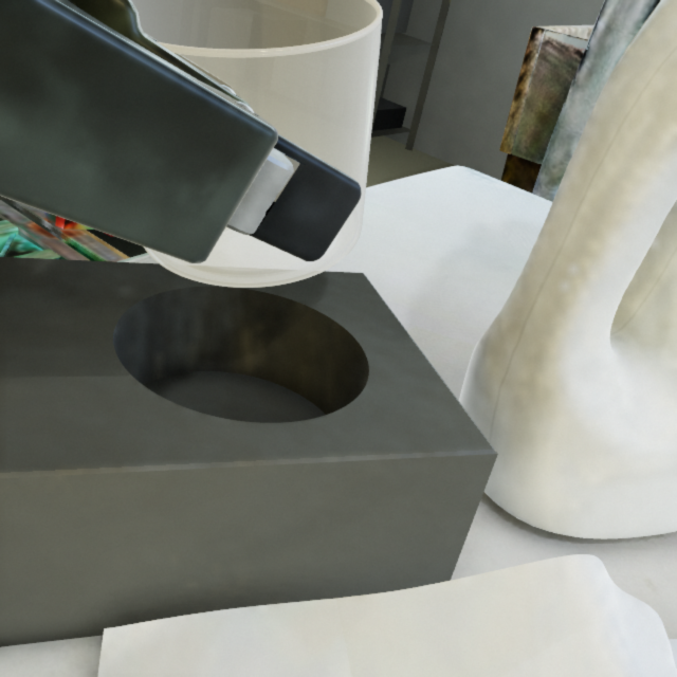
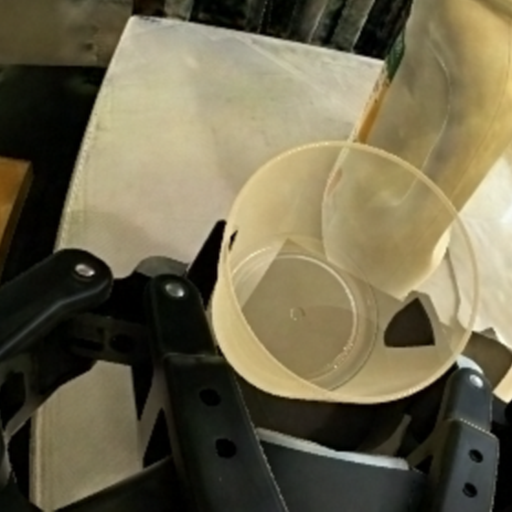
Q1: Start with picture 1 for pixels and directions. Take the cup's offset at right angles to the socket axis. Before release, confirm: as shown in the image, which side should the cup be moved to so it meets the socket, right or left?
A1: Right

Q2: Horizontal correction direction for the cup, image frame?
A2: right

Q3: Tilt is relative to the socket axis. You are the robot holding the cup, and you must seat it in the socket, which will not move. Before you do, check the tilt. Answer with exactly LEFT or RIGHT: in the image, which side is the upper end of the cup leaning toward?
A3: LEFT

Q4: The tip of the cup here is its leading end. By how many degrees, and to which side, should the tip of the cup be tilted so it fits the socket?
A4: 10° to the left

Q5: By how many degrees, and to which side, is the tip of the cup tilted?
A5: 10° to the right

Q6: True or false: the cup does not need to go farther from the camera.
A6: True

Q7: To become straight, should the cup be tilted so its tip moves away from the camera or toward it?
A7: It should be tilted so its tip moves toward the camera.

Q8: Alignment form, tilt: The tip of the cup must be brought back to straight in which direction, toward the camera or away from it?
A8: The tip must be brought back 7° toward the camera.

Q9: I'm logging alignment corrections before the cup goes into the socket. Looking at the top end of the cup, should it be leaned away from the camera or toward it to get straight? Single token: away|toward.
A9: away
